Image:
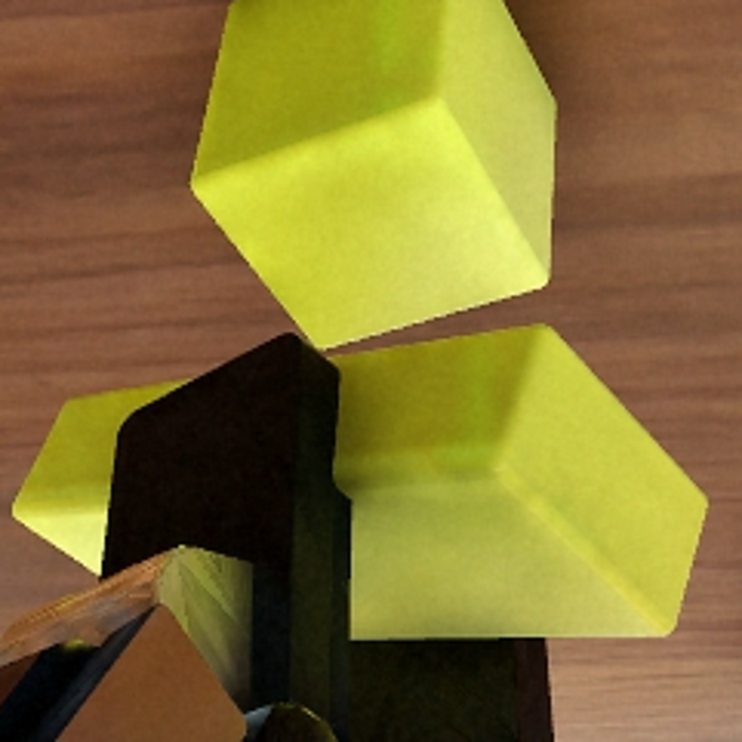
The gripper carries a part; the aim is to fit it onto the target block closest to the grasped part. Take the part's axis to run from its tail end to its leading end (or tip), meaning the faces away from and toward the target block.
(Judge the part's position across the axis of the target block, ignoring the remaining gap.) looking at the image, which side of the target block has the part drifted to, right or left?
right
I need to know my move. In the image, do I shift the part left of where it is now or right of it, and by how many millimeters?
Left of it, 2.0 mm
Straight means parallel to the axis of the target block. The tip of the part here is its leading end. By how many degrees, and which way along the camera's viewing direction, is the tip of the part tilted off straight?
9.7° toward the camera
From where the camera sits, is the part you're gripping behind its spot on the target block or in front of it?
Behind
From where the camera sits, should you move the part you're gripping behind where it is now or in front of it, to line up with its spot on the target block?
In front
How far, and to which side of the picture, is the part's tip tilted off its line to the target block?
10.8° to the right
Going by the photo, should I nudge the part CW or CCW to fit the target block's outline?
Nudge it 8.9° CW.
